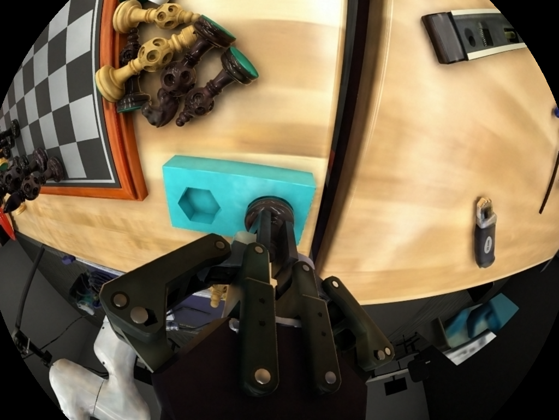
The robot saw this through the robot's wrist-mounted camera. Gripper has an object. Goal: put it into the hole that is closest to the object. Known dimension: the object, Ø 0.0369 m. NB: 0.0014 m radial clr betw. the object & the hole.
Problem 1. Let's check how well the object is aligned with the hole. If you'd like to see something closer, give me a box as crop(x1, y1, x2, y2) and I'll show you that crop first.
crop(210, 150, 320, 260)
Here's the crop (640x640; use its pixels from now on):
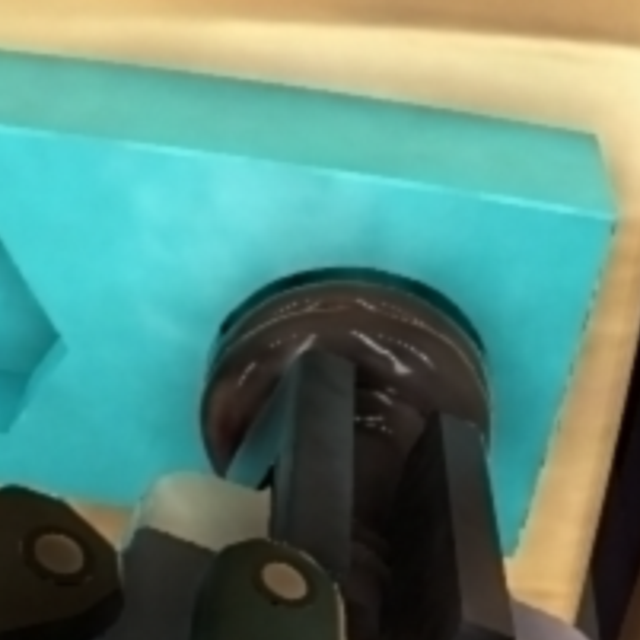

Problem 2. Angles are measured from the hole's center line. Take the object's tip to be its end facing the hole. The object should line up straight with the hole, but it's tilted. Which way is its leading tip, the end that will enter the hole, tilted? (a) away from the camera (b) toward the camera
b

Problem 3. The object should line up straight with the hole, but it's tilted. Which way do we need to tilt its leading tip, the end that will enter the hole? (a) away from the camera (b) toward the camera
a

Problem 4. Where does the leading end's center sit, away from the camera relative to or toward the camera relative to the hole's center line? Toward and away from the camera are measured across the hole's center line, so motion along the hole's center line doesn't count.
Toward

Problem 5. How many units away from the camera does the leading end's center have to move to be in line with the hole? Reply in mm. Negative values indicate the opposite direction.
5
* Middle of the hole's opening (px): (349, 390)
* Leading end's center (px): (349, 391)
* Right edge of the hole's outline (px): (495, 403)
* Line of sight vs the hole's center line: 38°
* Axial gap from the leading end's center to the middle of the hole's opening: 7 mm
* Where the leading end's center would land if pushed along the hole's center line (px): (352, 360)
